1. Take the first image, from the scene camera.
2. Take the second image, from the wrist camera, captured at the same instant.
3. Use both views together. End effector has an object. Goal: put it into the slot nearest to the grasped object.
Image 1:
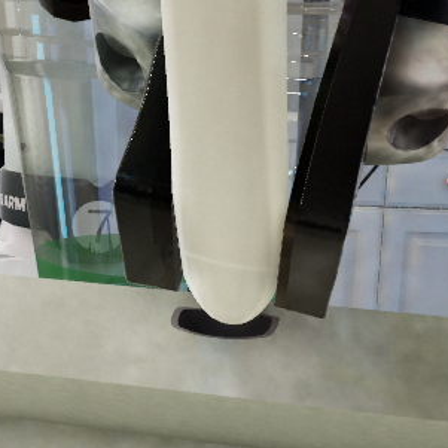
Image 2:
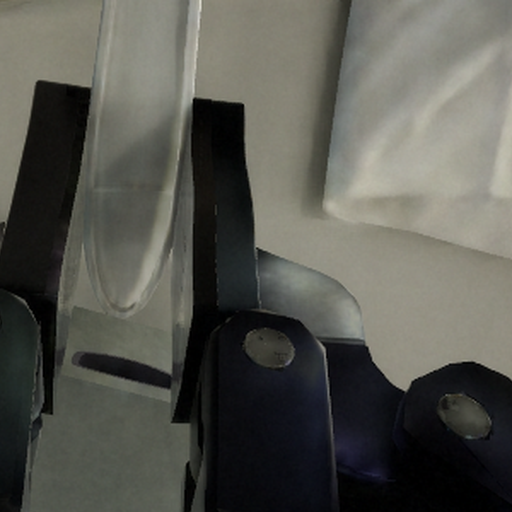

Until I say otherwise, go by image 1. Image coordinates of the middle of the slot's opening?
[223, 324]
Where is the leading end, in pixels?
[230, 319]
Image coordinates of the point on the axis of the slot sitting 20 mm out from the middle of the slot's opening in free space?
[185, 268]
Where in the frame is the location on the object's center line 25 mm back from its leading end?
[229, 242]
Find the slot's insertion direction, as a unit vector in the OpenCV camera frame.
[0.14, 0.35, 0.93]
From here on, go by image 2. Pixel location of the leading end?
[120, 314]
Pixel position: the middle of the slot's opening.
[126, 369]
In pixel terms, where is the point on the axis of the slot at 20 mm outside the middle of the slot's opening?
[173, 268]
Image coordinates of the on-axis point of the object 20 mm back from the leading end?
[132, 202]
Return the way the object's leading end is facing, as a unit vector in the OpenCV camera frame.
[-0.10, 0.75, 0.65]
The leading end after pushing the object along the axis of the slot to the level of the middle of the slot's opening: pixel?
[103, 353]
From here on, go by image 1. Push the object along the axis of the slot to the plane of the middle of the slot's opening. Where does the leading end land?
[244, 339]
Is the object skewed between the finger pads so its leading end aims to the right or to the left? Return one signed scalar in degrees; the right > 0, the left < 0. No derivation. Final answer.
0
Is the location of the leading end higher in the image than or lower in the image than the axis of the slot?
Lower
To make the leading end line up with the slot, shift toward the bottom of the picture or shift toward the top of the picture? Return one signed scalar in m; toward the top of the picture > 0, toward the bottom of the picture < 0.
0.0027
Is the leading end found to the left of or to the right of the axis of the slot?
Right
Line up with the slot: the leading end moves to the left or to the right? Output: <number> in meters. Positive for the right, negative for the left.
-0.0033
